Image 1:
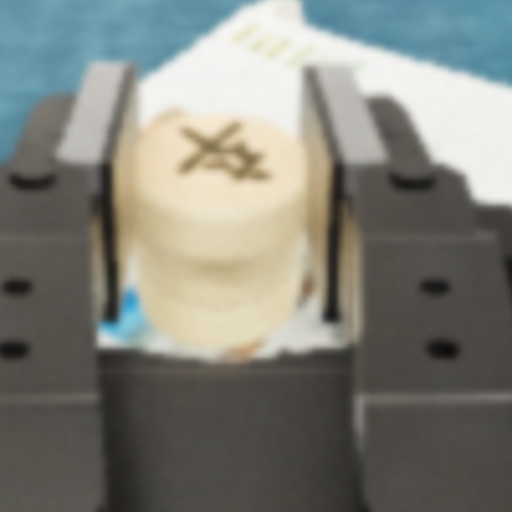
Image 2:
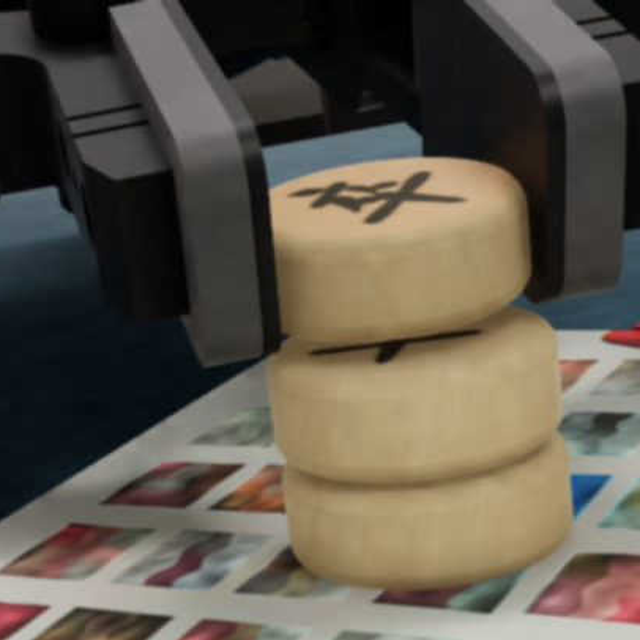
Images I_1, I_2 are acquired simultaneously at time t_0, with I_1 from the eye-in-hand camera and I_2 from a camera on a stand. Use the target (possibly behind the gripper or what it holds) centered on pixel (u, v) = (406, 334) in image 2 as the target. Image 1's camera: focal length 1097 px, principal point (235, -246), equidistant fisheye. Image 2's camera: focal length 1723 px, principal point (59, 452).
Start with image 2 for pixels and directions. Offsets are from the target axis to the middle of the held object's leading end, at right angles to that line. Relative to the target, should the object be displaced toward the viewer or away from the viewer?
Toward the viewer

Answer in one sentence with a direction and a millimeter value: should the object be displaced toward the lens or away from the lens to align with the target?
It should be displaced 3.7 mm toward the lens.

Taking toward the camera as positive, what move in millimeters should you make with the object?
3.7 mm

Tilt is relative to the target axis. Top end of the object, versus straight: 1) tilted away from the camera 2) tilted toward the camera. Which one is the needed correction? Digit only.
1

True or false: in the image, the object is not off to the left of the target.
False

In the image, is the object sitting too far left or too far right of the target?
Left

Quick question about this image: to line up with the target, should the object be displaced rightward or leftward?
It should be displaced rightward.
